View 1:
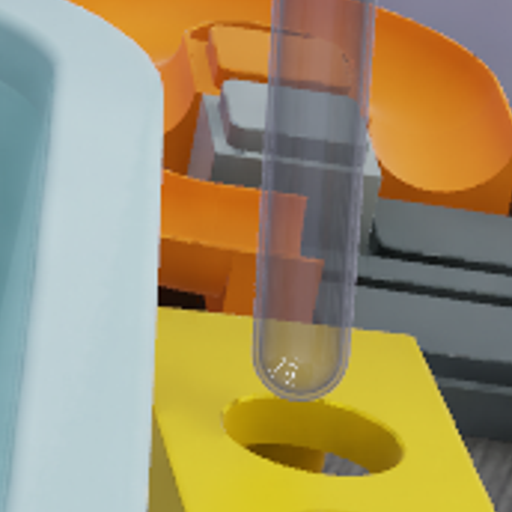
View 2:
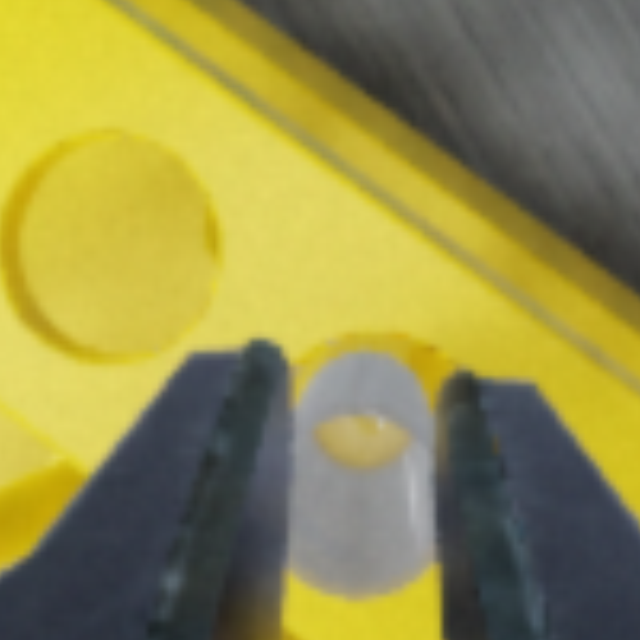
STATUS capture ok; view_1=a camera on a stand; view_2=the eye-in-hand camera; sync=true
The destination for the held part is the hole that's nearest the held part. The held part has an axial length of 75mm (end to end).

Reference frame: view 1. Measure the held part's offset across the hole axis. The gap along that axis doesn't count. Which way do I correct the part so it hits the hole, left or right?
right

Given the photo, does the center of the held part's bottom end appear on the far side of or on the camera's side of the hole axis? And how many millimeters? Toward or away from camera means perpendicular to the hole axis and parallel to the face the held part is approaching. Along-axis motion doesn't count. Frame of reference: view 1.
camera's side, 3.4 mm

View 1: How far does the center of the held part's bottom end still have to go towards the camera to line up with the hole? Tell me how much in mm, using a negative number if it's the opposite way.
-3.4

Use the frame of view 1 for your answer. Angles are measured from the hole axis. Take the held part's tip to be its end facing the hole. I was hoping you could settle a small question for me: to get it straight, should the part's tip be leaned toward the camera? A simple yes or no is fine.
No

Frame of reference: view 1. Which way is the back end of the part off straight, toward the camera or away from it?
Away from the camera, by 4°.
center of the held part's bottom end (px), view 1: (297, 399)
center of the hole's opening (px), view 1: (313, 433)
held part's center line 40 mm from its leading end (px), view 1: (320, 67)
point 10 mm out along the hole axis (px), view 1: (329, 357)
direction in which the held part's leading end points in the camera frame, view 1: [-0.05, 0.95, 0.29]
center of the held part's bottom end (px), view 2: (364, 410)
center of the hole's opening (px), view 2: (375, 449)
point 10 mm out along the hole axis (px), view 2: (358, 462)
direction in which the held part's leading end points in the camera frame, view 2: [-0.01, -0.02, 1.00]
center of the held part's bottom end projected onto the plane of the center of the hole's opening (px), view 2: (373, 404)
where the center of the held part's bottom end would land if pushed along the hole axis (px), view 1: (288, 440)
